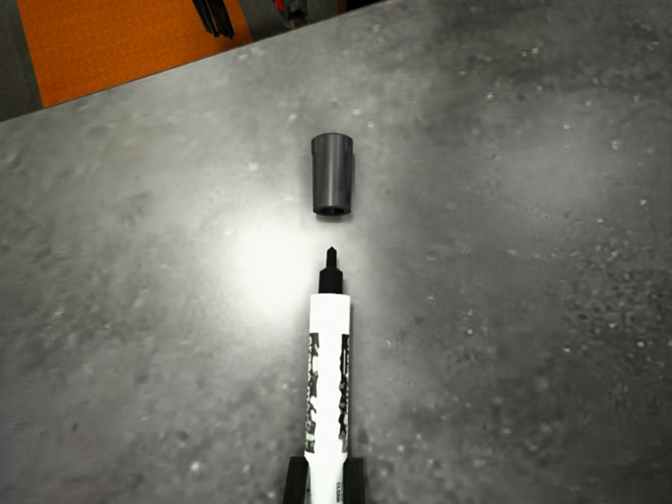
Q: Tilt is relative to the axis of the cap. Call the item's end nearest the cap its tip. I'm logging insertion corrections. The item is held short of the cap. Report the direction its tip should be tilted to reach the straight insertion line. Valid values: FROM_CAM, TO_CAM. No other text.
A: TO_CAM

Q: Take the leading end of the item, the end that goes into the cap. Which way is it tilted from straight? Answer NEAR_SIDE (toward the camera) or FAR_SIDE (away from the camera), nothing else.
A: FAR_SIDE
